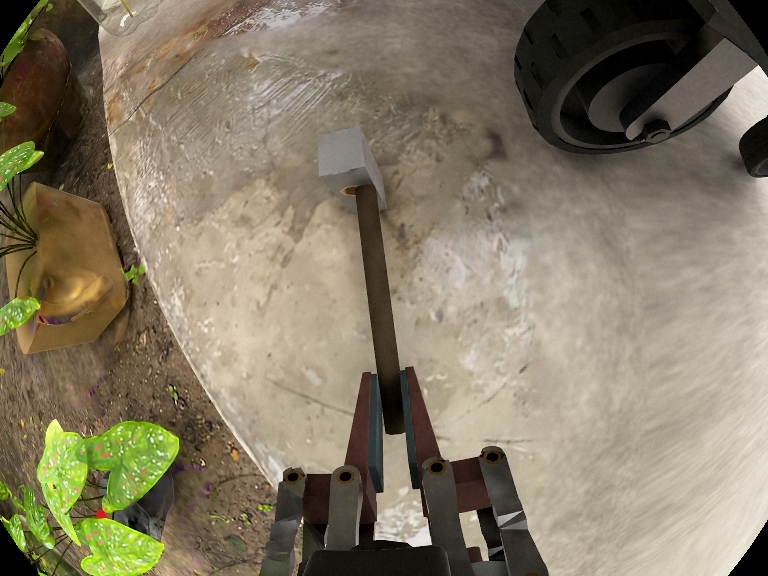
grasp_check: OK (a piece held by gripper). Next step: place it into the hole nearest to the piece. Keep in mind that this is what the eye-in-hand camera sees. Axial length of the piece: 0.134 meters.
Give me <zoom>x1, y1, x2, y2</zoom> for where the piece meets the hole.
<zoom>320, 160, 420, 260</zoom>
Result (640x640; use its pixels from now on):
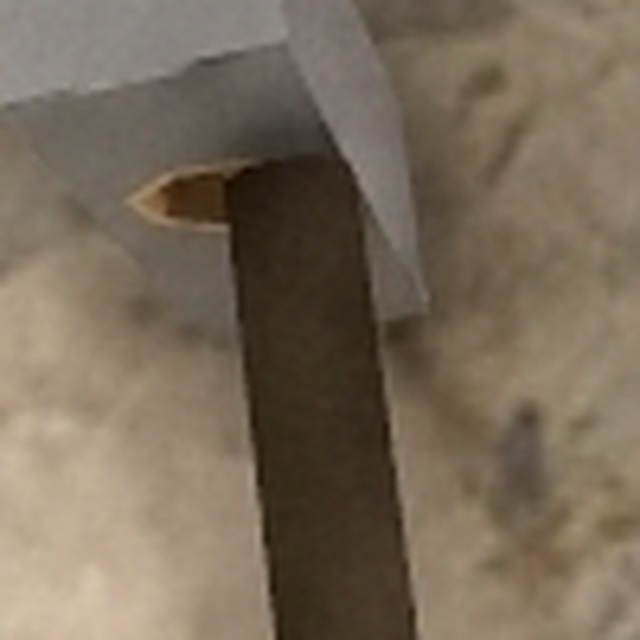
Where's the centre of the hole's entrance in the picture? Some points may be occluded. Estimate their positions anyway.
(225, 196)
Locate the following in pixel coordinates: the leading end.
(290, 179)
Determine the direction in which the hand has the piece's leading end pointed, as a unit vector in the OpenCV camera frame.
[-0.13, -0.99, 0.09]
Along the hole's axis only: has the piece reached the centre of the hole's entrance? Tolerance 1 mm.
No
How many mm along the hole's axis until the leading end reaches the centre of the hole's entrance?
3.1 mm
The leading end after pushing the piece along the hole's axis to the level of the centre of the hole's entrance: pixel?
(286, 147)
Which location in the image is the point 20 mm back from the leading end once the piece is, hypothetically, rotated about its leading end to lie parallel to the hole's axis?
(316, 394)
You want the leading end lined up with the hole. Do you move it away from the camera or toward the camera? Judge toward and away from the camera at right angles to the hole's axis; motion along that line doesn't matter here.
Away
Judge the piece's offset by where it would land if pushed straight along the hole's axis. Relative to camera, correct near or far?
Far
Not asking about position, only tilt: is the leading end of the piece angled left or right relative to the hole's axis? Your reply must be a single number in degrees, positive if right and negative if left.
0
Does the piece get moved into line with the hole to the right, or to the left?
left
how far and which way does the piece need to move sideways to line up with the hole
5.9 mm left
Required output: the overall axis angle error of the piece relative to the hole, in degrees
0
